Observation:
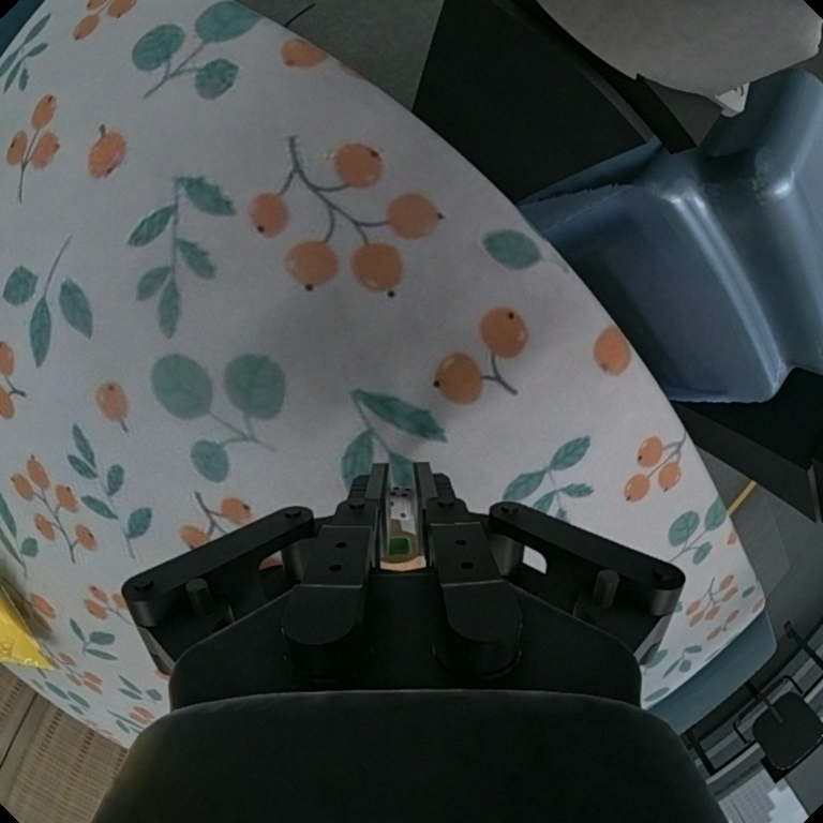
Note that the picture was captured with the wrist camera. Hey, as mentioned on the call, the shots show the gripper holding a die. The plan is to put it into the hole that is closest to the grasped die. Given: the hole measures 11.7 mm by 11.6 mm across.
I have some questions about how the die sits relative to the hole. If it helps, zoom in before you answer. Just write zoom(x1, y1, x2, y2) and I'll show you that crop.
zoom(360, 470, 470, 580)
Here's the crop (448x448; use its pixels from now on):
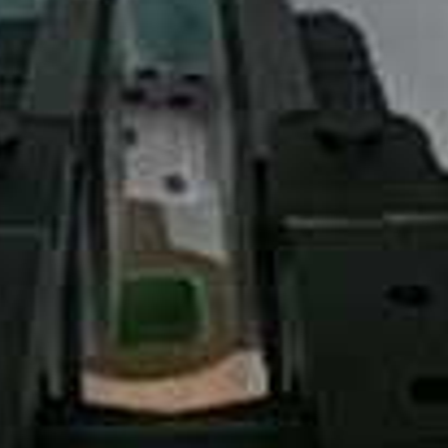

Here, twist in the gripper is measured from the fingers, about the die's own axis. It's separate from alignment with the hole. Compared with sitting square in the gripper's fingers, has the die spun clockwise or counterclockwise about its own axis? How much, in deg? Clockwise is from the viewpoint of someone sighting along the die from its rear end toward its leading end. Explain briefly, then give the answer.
Across its leading end, its midline runs from (118, 173) to (216, 186)
Square in the fingers, that would run from (116, 181) to (218, 178)
So it's rolled about 16° clockwise
Answer: Clockwise, 16°

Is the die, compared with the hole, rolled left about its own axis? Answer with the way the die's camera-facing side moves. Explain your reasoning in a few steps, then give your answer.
Across its leading end, its midline runs from (118, 173) to (216, 186)
Matched to the hole, that would run from (116, 182) to (218, 176)
So it's rolled about 20° left
Answer: Yes

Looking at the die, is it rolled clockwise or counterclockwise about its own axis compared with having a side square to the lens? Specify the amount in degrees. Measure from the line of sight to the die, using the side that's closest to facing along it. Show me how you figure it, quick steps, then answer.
Across its leading end, its midline runs from (118, 173) to (216, 186)
Square to the camera, that would run from (116, 181) to (218, 178)
So it's rolled about 17° clockwise
Answer: Clockwise, 17°

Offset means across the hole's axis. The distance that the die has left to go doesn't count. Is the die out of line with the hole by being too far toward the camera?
No

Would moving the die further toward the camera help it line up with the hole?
Yes

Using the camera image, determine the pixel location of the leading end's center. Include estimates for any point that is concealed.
(167, 180)

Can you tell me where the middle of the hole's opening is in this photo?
(145, 310)

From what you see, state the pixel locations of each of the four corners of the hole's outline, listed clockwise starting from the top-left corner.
(88, 280), (194, 274), (204, 340), (92, 347)

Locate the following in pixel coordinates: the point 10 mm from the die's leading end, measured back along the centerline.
(164, 95)

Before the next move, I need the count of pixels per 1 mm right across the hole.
9.3

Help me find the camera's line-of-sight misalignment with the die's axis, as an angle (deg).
58°

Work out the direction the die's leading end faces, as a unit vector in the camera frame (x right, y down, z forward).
[0.02, 0.96, 0.29]

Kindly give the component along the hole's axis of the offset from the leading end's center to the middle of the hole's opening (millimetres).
15.3 mm

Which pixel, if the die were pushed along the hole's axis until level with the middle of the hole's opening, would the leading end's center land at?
(170, 297)
